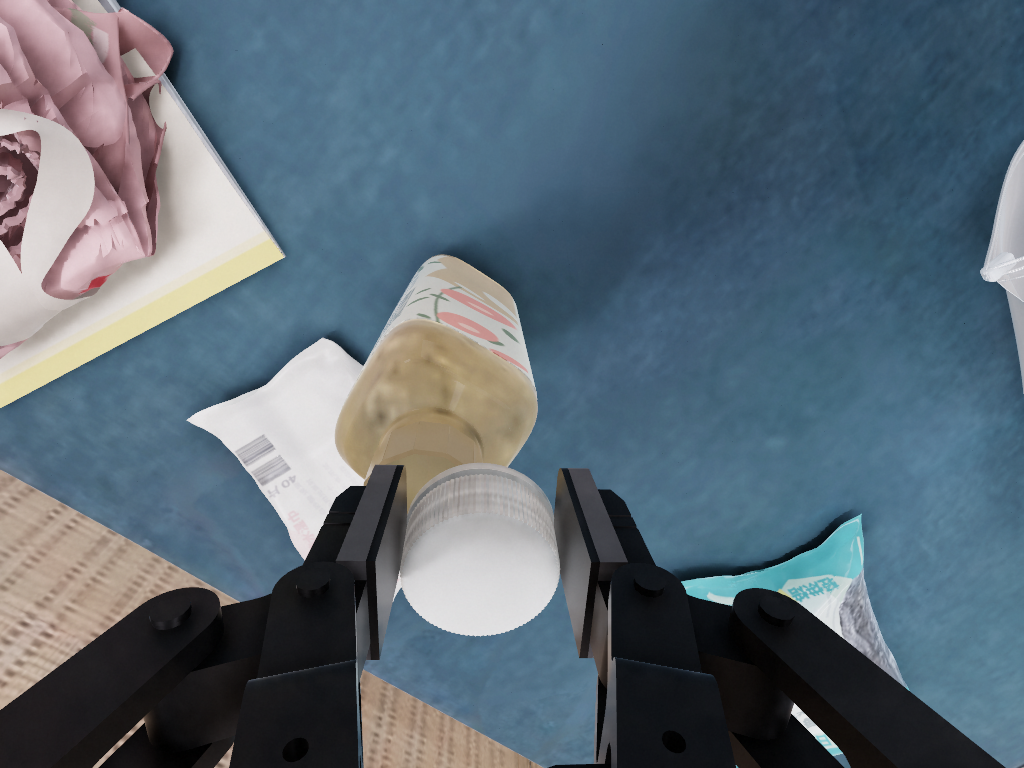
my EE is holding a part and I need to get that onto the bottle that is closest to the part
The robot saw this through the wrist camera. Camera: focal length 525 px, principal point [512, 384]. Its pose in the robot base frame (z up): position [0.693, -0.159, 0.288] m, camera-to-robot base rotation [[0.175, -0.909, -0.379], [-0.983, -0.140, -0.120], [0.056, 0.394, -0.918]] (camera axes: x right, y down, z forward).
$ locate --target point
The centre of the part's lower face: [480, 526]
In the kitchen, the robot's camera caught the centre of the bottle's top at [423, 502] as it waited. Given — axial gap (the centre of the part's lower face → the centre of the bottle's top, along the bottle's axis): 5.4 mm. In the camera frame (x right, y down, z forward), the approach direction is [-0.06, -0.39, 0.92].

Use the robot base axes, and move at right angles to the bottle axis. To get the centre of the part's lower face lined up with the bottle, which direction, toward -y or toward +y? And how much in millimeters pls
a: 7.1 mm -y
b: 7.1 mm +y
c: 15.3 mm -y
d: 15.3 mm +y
d
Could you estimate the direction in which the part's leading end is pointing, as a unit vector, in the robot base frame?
[-0.02, 0.00, -1.00]
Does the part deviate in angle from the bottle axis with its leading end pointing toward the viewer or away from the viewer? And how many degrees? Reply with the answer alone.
1° away
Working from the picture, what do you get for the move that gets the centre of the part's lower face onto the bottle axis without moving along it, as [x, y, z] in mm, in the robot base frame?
[1.4, 15.3, 0.0]
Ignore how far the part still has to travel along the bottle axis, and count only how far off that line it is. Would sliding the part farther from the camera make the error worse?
Yes
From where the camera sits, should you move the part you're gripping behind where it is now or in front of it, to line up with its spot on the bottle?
In front
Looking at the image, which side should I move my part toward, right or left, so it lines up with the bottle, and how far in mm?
Left, 15.2 mm
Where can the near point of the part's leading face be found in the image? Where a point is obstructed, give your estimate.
[487, 462]
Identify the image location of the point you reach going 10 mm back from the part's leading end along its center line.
[480, 552]
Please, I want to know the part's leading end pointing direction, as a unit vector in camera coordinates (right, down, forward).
[-0.06, -0.37, 0.93]
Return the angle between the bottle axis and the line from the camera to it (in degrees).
36
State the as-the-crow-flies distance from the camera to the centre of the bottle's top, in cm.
14.3 cm
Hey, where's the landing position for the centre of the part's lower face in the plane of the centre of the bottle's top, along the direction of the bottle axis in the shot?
[480, 513]
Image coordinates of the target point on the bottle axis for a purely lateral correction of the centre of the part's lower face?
[421, 515]
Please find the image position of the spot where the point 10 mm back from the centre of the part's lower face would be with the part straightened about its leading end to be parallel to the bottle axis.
[480, 553]
